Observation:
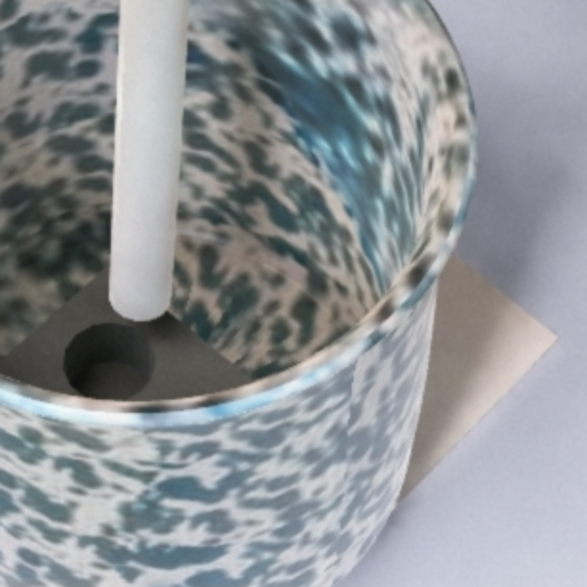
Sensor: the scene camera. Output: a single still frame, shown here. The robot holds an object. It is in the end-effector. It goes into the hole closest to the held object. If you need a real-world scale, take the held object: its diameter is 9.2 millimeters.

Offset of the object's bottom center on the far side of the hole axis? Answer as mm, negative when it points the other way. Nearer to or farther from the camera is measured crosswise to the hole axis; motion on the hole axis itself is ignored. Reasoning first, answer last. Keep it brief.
Bottom at (139, 304), hole at (109, 362)
Gap along the axis ≈ 5.1 mm
Pushed straight in, it lands at (140, 322)
Its miss has a component of 38.6 px further from the camera
Scale that way ≈ 5.81 px/mm
Offset = 38.6 / 5.81 = 6.6 mm
Answer: +6.6

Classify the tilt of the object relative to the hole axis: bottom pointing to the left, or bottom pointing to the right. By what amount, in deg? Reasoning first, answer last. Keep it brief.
Bottom at (139, 304)
50 mm back along its center line: (151, 80)
If it were straight, that would be at (133, 111)
The difference has a component of 19.0 px to the right
At about 7.43 px/mm, that's 19.0 / 7.43 = 2.6 mm
Its rear end leans asin(2.6 / 50) = 3° that way, so its bottom points to the left
Answer: 3 degrees left

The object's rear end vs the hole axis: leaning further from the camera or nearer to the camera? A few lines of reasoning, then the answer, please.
If it were straight, the object would be seen about 31° from end-on
It's seen about 37° from end-on
Its rear end leans 37 - 31 = 6° further from the camera, so its bottom points nearer to the camera
Answer: Further
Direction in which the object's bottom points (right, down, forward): [-0.10, 0.57, 0.81]
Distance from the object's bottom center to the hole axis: 8.2 mm
